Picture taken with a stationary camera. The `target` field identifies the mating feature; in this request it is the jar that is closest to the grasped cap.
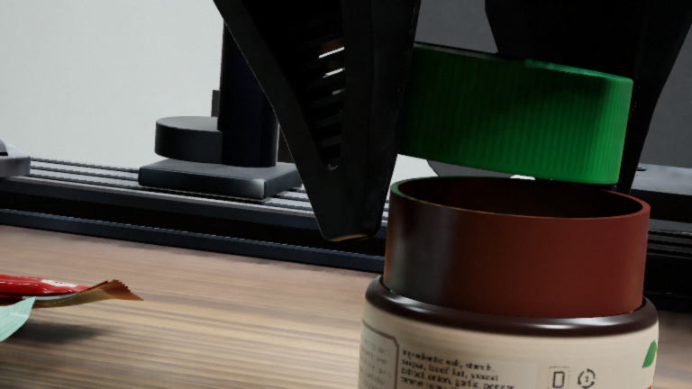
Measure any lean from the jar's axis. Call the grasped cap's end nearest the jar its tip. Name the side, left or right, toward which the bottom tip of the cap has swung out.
left
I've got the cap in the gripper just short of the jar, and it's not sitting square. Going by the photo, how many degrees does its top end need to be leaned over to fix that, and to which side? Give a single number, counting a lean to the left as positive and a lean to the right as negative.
5°
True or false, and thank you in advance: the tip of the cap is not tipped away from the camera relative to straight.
True
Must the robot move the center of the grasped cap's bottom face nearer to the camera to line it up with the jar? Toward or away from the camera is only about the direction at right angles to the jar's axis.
yes
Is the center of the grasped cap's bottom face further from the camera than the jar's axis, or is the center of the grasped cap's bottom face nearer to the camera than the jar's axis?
further
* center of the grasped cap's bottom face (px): (473, 157)
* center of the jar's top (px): (519, 196)
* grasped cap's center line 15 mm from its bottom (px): (484, 94)
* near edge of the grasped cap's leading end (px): (472, 168)
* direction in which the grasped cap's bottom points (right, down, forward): [-0.16, 0.98, 0.10]
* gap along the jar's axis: 5.9 mm
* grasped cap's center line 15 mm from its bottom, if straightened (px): (478, 94)
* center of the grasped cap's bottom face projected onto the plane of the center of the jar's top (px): (471, 182)
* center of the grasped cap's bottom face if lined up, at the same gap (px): (521, 170)
